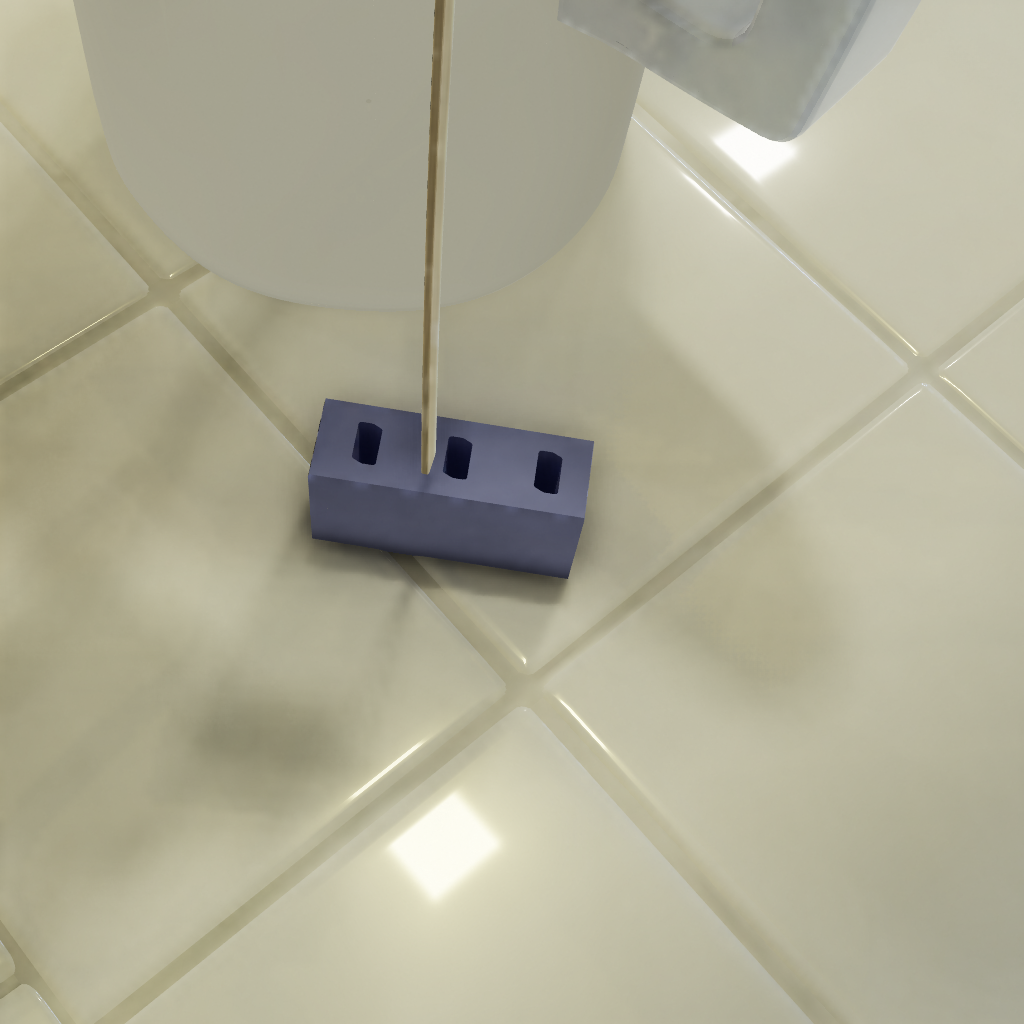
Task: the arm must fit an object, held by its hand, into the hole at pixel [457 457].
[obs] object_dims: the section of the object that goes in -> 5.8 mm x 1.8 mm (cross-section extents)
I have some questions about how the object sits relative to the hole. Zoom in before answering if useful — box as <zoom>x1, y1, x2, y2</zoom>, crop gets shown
<zoom>320, 370, 540, 590</zoom>
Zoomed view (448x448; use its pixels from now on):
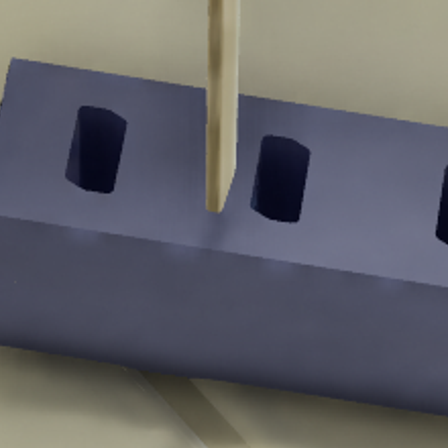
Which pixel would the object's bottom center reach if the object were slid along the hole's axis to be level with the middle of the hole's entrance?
(218, 221)
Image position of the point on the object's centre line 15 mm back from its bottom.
(226, 96)
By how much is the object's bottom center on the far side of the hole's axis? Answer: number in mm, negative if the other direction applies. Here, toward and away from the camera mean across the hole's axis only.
-5
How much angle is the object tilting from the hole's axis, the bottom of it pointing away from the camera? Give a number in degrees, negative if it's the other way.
-1
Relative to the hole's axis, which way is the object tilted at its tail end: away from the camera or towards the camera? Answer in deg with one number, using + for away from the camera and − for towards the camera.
1
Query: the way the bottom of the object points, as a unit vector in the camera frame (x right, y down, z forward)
[-0.08, 0.47, 0.88]
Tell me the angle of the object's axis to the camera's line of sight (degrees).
30
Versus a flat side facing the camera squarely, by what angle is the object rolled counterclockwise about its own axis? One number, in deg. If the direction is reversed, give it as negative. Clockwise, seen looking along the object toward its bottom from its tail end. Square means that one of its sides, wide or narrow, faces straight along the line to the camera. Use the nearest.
-13
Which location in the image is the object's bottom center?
(221, 189)
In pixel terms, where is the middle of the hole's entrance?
(280, 178)
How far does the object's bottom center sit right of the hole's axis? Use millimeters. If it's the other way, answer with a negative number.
-5
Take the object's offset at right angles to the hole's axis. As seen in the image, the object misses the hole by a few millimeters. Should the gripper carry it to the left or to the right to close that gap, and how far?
To the right, 5 mm
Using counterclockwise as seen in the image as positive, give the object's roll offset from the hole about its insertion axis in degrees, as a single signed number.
-7
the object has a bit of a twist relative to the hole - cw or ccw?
cw
